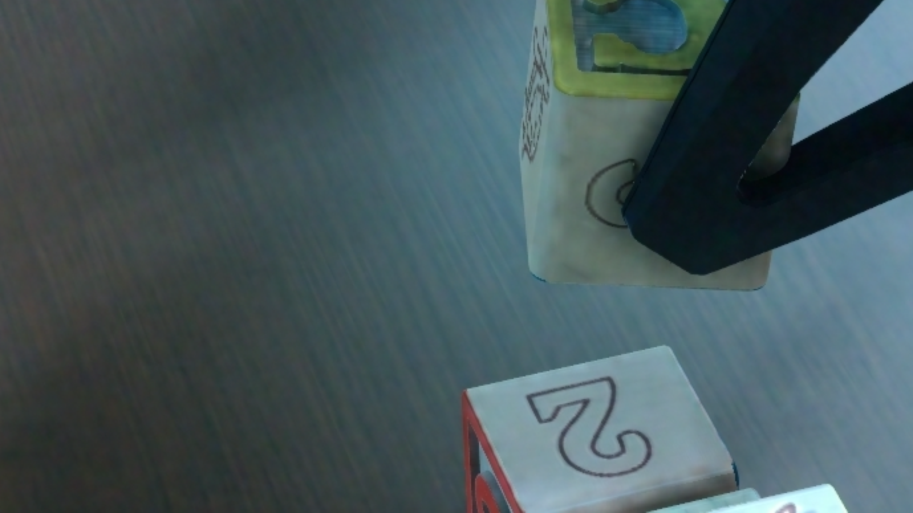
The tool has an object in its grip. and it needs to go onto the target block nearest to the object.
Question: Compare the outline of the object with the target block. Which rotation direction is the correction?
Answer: Counterclockwise
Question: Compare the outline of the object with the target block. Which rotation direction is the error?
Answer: Clockwise
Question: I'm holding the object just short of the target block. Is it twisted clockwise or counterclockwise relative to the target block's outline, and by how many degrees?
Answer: Clockwise, 14 degrees.
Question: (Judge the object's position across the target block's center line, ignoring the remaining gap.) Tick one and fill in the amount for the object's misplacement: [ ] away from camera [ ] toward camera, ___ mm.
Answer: Toward camera, 6.2 mm
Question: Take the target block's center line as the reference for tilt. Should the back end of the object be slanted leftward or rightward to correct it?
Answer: It should be slanted leftward.
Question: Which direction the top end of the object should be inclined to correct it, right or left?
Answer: It should be inclined to the left.
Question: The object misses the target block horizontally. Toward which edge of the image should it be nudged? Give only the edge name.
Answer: left
